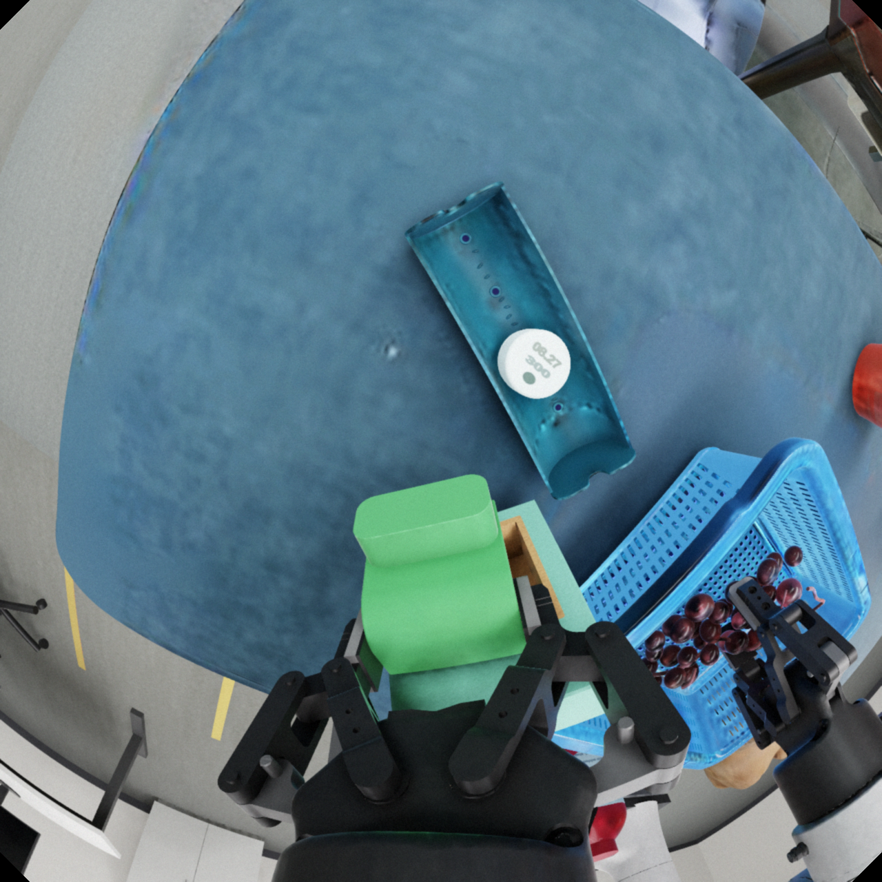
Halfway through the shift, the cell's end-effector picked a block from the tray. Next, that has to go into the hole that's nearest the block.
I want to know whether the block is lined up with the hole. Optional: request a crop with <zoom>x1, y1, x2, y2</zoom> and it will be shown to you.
<zoom>250, 490, 600, 840</zoom>
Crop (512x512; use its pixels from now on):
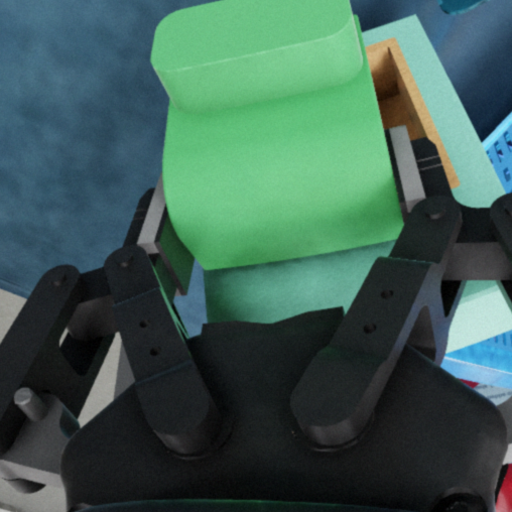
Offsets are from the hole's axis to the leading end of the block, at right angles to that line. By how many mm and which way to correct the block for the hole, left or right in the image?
14 mm right
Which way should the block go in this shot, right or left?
It should go right.
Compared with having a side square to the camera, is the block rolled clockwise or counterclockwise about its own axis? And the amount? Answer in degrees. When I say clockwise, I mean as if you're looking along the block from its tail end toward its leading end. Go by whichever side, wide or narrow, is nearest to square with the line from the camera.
clockwise, 15°
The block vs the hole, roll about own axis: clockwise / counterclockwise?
clockwise
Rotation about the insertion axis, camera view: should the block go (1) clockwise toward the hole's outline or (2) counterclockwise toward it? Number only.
2
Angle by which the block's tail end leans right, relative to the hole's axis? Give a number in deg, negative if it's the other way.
+2
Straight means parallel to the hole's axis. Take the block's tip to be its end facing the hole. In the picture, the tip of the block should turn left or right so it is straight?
right
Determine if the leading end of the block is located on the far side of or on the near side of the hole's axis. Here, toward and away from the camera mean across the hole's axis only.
near side
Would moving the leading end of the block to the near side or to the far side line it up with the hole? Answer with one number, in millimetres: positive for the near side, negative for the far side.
-16
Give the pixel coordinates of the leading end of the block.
x=296, y=175
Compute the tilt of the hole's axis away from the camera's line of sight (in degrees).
39°
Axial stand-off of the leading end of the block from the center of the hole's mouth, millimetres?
6 mm
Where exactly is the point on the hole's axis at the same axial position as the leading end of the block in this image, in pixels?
x=320, y=127
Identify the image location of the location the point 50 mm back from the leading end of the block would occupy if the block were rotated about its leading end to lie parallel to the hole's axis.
x=249, y=77
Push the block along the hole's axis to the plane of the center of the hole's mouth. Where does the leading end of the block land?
x=300, y=184
